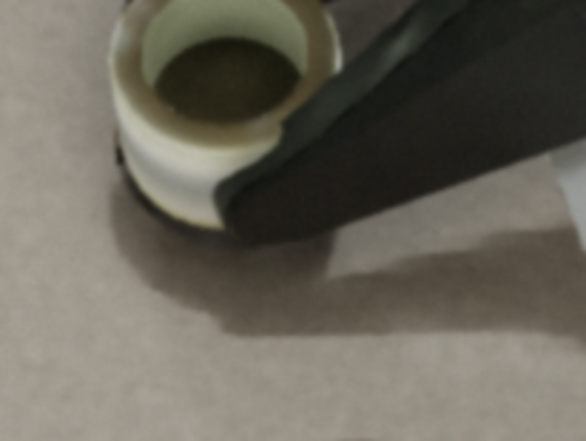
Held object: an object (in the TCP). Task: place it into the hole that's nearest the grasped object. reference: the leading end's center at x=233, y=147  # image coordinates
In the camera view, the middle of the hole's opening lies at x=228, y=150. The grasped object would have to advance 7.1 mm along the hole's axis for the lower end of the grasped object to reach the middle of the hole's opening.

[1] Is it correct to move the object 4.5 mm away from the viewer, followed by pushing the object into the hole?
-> No. Swing the object's back end 11° to the right and 4° away from the viewer, pivoting on its leading end. Then make that move, and slide it straight in.

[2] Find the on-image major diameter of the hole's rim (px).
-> 229 px

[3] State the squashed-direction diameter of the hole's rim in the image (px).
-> 188 px

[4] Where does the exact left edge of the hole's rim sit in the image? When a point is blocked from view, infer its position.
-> x=117, y=118

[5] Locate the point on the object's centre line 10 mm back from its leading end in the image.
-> x=225, y=66

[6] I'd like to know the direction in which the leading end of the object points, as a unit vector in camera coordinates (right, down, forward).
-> [-0.02, 0.45, 0.89]

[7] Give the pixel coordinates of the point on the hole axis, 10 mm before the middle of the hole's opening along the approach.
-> x=250, y=68

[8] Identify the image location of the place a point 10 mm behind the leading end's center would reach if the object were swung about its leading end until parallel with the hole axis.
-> x=256, y=63

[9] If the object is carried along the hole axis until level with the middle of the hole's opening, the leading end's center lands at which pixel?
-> x=217, y=204

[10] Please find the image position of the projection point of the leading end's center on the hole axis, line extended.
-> x=244, y=92

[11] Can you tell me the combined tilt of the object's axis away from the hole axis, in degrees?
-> 12°
